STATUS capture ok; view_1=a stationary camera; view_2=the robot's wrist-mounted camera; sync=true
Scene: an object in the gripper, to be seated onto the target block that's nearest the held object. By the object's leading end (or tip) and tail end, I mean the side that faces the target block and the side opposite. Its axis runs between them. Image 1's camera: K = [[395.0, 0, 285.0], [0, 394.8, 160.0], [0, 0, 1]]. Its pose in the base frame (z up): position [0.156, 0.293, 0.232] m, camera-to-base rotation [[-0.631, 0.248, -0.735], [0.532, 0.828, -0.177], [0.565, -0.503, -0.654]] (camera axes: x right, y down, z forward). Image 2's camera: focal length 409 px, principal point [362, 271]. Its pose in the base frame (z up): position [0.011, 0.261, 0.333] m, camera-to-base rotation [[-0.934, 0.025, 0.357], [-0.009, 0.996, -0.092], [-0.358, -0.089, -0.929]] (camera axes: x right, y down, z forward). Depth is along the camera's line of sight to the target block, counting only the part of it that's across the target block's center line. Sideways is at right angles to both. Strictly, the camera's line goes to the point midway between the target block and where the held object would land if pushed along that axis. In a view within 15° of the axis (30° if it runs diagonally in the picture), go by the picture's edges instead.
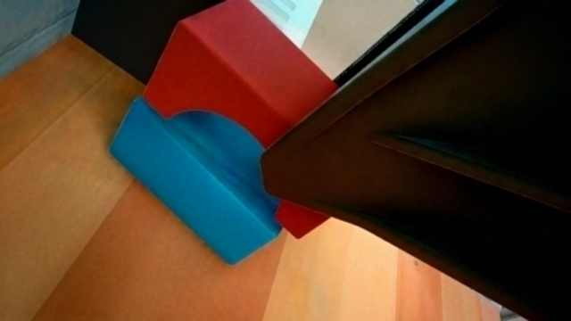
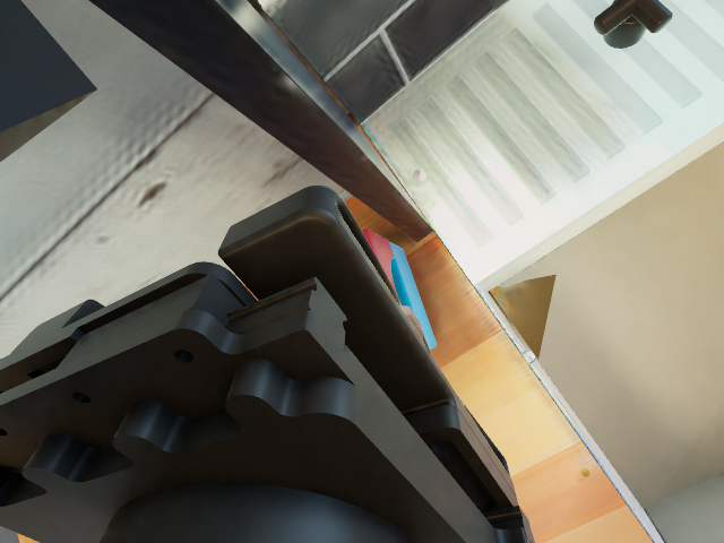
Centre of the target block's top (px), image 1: [234, 144]
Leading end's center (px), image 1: [246, 144]
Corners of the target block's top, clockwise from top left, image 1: [133, 98], [195, 63], [315, 180], [278, 237]
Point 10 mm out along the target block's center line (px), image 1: [250, 126]
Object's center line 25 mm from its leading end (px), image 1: [291, 95]
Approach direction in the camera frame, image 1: [-0.56, 0.50, 0.65]
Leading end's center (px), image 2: [381, 308]
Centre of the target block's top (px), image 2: [378, 304]
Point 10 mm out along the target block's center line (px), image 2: [371, 303]
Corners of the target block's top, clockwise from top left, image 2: [335, 261], [387, 239], [426, 351], [369, 370]
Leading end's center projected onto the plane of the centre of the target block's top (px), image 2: [382, 308]
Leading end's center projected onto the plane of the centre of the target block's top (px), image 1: [242, 148]
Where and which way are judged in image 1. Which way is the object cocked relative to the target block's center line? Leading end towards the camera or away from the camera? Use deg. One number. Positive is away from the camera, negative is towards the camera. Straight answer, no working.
1
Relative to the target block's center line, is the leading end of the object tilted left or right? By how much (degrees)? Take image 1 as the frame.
Right, 1 degree
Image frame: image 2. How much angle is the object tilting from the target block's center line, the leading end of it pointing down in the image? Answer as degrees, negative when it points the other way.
1
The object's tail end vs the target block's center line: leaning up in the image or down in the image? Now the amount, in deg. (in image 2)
Up, 1 degree
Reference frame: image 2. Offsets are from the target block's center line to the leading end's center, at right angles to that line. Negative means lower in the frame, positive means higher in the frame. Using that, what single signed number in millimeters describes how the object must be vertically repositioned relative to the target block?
+2.2 mm
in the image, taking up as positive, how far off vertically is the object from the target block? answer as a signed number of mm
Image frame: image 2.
-2.2 mm
